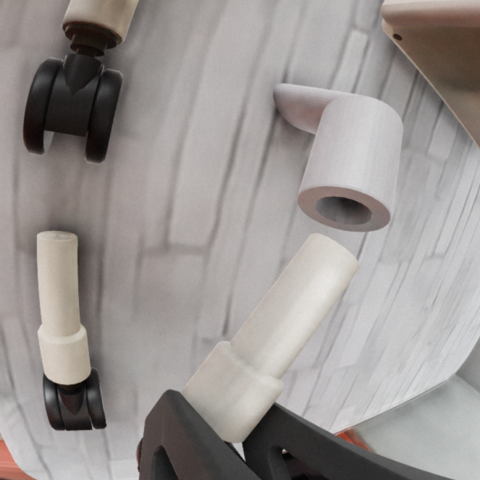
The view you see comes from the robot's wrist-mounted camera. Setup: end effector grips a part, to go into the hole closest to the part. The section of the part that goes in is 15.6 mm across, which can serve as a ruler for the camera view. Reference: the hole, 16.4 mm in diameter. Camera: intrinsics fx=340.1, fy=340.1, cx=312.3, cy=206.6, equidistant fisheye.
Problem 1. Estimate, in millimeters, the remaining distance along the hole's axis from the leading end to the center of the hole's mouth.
11.7 mm
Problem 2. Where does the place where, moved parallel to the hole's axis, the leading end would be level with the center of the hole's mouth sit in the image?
[344, 212]
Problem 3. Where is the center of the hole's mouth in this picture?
[343, 211]
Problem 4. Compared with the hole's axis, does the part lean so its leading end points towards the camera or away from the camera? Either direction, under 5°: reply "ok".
ok
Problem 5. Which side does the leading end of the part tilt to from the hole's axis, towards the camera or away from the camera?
towards
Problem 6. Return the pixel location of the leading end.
[335, 250]
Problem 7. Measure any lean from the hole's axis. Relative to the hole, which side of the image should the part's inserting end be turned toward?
Left
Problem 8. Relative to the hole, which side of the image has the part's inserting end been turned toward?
Right
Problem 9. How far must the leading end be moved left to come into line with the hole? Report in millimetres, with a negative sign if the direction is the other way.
0.3
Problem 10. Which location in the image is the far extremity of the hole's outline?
[340, 223]
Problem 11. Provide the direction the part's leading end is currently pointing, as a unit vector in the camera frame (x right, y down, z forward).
[0.57, -0.76, 0.31]
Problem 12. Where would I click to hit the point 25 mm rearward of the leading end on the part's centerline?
[280, 327]
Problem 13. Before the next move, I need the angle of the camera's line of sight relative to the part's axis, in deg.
75.4
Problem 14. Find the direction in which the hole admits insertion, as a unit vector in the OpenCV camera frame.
[0.24, -0.87, 0.43]
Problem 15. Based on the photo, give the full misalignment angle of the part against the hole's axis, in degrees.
21.6
